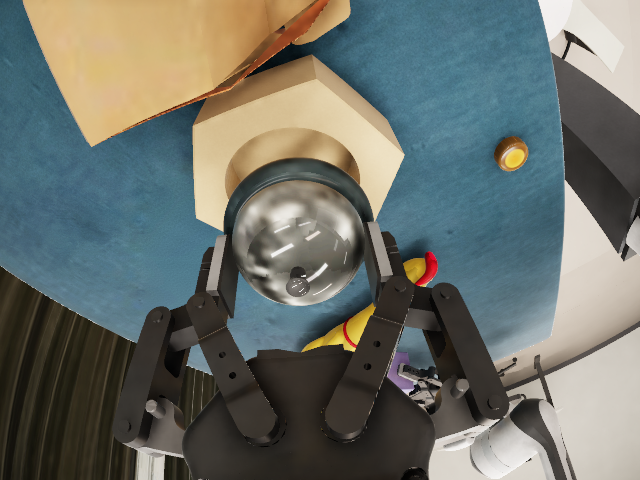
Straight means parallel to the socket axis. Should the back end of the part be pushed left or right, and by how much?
Right, 1.6°
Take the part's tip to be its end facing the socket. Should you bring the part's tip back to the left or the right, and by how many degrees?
The left, 1.6°
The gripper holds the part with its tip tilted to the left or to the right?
The tip is tilted to the right.
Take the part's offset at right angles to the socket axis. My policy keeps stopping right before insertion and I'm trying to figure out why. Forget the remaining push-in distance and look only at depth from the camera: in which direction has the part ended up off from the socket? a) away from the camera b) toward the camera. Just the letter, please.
a
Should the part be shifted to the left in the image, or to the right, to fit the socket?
It should be shifted to the left.
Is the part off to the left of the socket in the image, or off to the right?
It's off to the right.
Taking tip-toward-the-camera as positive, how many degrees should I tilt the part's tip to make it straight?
19.3 degrees
